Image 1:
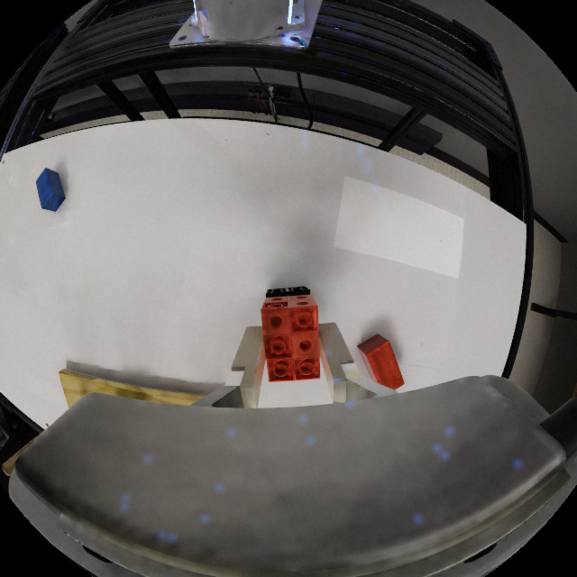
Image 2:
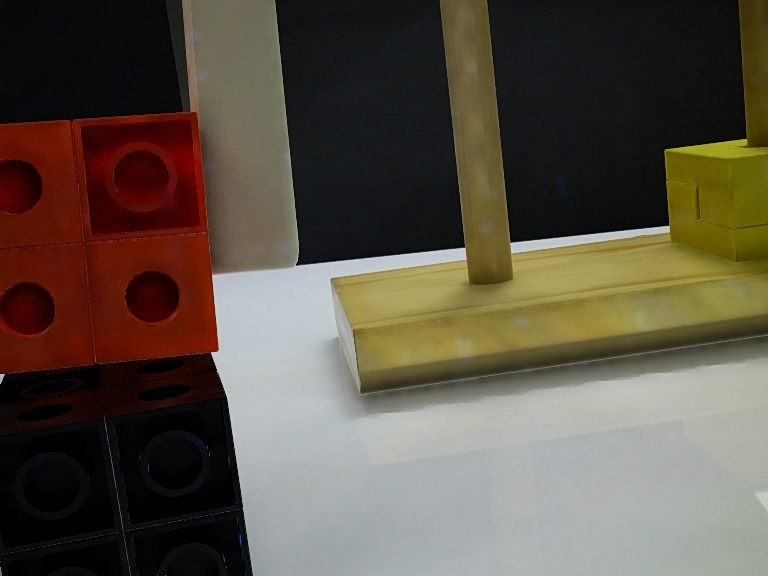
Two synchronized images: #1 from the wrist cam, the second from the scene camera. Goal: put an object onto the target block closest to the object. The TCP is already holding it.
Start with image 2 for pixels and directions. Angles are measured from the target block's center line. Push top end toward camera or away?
toward

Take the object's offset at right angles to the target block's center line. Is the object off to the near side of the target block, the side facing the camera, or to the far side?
far

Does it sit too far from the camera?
Yes.

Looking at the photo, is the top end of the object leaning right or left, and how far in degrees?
Right, 3.6°
